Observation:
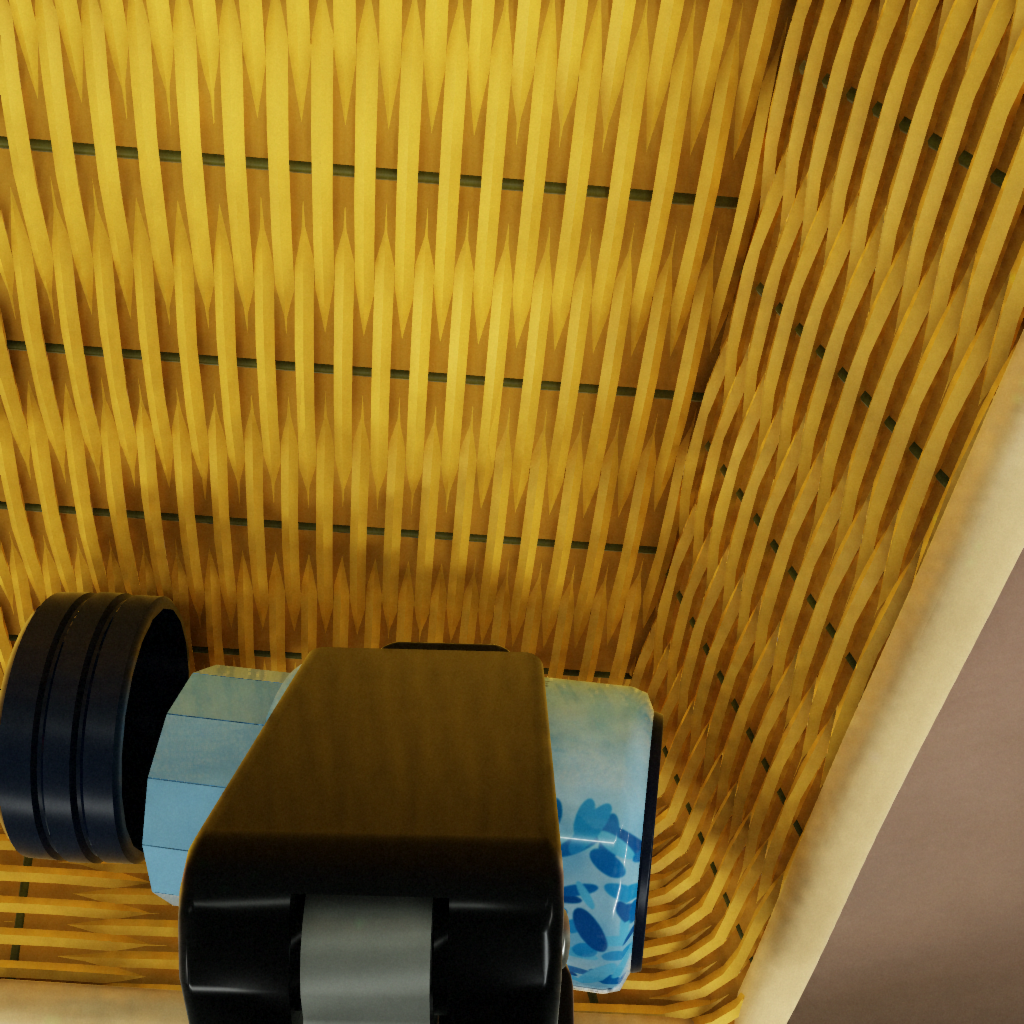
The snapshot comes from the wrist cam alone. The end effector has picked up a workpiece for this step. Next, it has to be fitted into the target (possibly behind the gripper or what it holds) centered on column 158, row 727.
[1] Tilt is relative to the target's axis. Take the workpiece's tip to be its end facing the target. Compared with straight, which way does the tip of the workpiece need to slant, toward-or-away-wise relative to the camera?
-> Toward the camera
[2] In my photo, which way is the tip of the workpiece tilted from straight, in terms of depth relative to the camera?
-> Away from the camera
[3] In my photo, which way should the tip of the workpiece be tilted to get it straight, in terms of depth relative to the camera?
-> Toward the camera
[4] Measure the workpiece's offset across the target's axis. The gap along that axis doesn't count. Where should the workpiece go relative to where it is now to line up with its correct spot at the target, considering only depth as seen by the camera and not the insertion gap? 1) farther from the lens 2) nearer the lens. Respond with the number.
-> 1
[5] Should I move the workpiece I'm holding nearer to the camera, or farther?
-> I should move it farther.
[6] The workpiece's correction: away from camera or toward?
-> Away from the camera.
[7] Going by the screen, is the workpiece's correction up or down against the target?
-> The correction is up on the screen.
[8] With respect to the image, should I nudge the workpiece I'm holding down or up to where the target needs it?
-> up
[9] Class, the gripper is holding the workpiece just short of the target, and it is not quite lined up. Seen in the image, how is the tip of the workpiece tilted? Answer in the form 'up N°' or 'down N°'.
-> up 4°
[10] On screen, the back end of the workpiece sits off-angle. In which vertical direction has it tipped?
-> Down
